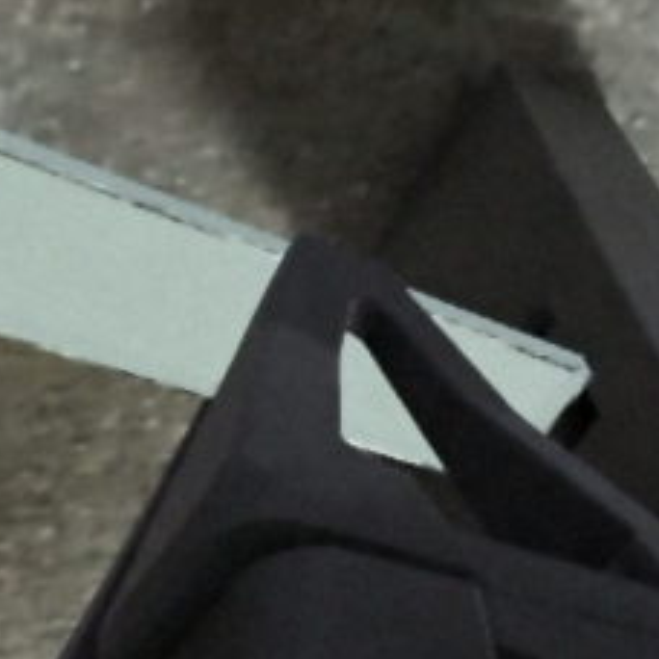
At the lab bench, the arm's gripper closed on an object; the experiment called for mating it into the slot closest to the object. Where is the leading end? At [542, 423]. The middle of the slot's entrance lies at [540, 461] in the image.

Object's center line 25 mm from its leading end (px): [415, 379]
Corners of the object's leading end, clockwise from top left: [583, 356], [592, 376], [501, 489], [493, 468]
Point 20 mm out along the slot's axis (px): [436, 437]
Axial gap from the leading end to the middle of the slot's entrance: 1.6 mm
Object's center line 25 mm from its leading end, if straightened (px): [411, 390]
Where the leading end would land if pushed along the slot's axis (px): [549, 425]

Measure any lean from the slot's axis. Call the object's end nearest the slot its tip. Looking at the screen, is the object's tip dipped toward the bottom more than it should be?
Yes

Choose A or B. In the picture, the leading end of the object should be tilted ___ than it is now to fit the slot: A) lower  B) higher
B

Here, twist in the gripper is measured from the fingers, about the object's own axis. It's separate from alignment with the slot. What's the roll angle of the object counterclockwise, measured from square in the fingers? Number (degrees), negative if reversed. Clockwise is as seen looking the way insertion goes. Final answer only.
2

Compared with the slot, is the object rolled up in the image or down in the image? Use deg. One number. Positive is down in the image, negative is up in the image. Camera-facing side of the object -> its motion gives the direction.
-1

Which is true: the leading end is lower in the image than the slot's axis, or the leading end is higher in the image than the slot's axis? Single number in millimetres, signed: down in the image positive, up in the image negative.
-5.6

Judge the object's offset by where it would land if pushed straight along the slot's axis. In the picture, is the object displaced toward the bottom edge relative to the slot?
No
